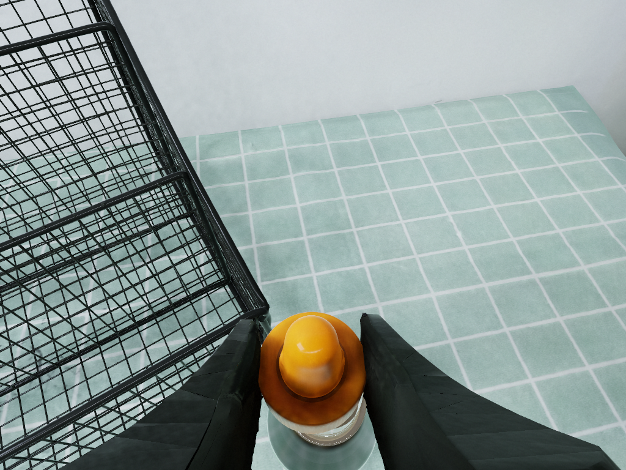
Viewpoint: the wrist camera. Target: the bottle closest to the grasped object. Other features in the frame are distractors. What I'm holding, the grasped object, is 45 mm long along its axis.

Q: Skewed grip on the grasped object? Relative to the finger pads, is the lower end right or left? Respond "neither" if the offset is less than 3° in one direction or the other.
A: neither
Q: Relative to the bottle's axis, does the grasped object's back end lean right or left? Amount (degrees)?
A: 0°
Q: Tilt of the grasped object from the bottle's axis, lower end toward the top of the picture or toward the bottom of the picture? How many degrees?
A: 3° up
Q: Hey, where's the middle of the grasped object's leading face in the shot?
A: [312, 376]
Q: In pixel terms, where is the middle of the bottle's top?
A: [326, 397]
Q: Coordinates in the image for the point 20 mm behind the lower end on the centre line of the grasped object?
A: [311, 362]
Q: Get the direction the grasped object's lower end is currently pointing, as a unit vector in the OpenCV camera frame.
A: [0.00, 0.51, 0.86]
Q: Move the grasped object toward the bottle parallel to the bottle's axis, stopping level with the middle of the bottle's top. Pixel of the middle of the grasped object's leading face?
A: [312, 398]
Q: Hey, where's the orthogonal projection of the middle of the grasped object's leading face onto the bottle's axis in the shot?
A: [329, 375]
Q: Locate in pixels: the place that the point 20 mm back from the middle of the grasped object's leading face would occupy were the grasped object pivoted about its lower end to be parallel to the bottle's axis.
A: [312, 358]
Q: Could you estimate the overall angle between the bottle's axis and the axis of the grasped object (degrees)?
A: 3
